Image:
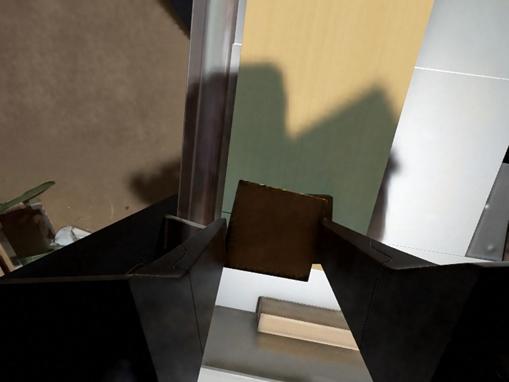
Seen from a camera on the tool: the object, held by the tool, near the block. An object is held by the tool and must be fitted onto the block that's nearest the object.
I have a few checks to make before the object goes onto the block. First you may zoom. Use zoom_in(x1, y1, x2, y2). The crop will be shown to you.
zoom_in(190, 130, 390, 330)
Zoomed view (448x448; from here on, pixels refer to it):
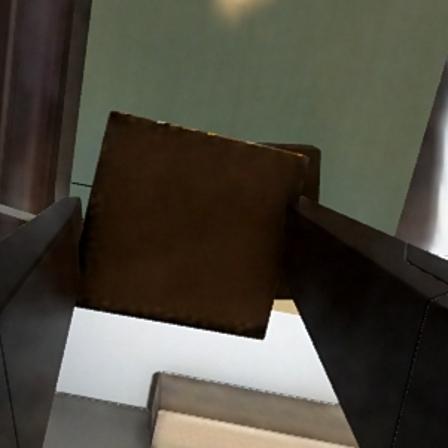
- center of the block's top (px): [232, 224]
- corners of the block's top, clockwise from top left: [143, 142], [323, 138], [316, 303], [149, 302]
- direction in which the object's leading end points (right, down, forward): [0.00, -0.22, 0.98]
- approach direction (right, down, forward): [0.07, -0.20, 0.98]
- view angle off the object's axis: 23°

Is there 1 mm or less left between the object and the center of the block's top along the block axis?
no
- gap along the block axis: 7 mm
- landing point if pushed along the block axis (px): [176, 203]
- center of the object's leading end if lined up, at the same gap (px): [235, 235]
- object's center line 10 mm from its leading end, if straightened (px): [177, 229]

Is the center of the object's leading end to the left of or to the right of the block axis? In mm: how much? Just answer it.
14 mm left

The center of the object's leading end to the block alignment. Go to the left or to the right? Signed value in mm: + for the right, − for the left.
14

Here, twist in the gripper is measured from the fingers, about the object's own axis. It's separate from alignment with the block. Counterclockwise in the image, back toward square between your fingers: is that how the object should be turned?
Yes

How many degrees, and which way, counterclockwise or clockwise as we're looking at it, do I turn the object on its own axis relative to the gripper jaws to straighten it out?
15 degrees counterclockwise

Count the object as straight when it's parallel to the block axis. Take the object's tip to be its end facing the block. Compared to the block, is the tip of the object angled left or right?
Left.

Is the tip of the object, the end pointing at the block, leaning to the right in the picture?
No

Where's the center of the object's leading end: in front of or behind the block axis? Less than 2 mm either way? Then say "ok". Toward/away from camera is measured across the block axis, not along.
in front

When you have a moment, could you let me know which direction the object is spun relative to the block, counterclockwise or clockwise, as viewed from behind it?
Clockwise

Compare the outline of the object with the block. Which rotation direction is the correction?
Counterclockwise

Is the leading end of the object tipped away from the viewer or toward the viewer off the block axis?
toward

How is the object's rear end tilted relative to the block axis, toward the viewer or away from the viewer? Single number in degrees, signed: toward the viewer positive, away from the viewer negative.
-2
